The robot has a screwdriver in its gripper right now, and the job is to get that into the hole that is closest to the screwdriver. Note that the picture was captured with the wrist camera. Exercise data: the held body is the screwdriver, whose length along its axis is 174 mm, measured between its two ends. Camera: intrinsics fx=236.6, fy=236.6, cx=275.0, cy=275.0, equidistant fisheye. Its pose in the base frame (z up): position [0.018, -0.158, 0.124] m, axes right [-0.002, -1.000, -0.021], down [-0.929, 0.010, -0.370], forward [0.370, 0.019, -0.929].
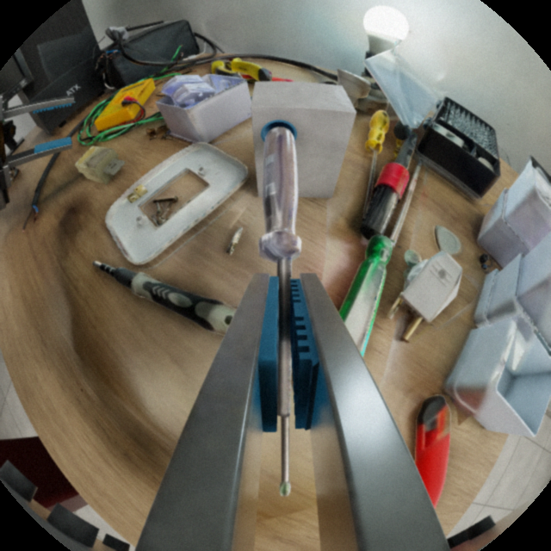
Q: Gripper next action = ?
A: Shift the screwdriver 4 mm away from the camera. Then push it straight in.
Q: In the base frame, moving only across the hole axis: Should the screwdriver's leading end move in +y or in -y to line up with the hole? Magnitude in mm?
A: 0 mm
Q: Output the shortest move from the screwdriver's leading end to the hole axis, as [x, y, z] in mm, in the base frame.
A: [0.0, 0.3, -4.2]
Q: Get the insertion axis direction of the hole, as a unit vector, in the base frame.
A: [1.00, 0.00, 0.00]
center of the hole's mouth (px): x=278, y=134
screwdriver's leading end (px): x=279, y=135
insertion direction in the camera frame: [0.00, -0.93, 0.37]
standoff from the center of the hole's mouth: 7 mm
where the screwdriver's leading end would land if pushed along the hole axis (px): x=279, y=129
